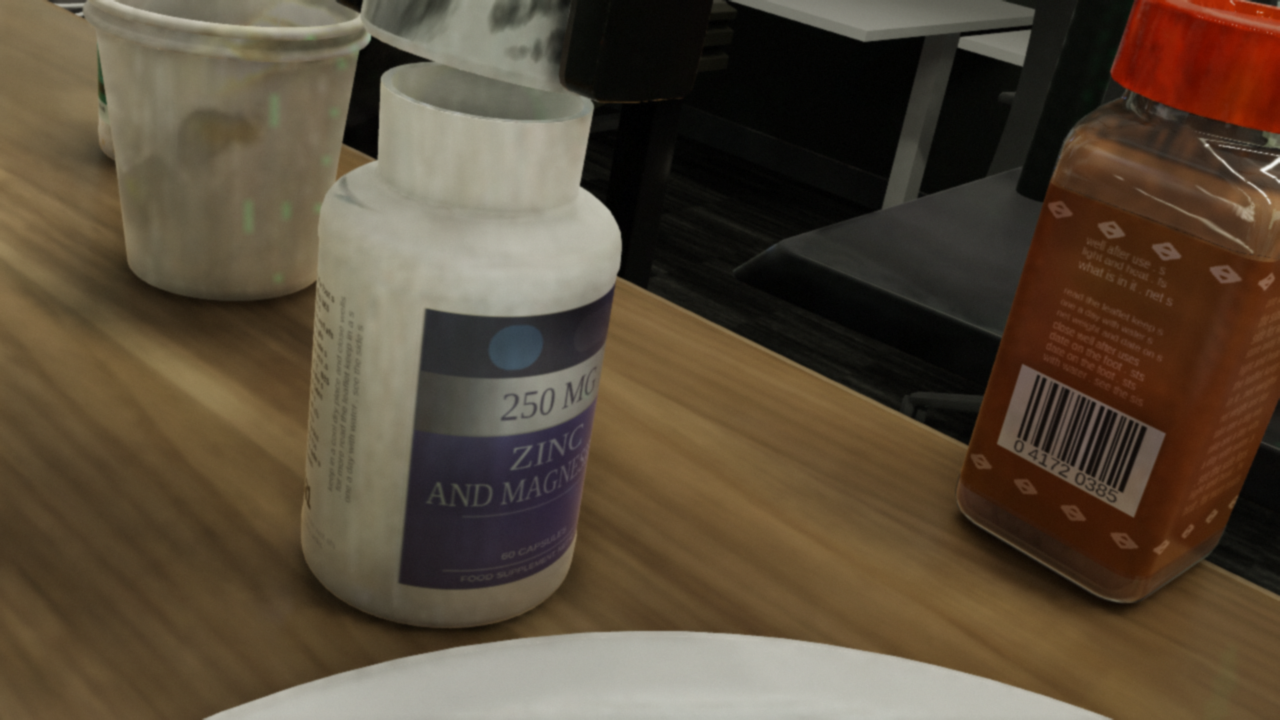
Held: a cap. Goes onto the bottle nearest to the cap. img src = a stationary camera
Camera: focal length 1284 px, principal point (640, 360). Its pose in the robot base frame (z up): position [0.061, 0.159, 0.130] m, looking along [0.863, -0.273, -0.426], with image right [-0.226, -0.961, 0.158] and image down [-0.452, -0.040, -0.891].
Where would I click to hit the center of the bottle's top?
(488, 90)
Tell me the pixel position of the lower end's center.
(492, 61)
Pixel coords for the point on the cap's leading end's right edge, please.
(620, 95)
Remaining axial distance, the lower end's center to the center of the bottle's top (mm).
4.1 mm
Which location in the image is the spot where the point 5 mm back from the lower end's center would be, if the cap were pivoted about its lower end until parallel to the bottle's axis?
(495, 27)
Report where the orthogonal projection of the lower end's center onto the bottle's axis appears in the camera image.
(491, 62)
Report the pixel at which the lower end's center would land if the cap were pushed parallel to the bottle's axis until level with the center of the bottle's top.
(489, 89)
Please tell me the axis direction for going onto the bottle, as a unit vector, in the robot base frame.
[0.00, 0.00, -1.00]
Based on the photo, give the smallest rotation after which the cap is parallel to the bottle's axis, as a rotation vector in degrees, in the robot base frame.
[-7, -5, 0]
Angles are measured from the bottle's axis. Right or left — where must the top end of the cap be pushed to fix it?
It must be pushed to the left.
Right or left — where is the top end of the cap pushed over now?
It is pushed over to the right.
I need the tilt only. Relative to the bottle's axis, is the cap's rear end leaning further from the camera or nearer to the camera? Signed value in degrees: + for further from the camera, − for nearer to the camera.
7
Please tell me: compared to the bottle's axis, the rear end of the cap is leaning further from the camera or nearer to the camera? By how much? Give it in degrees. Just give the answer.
7 deg further
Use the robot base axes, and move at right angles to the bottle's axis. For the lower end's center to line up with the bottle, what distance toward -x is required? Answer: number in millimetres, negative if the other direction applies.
0.3
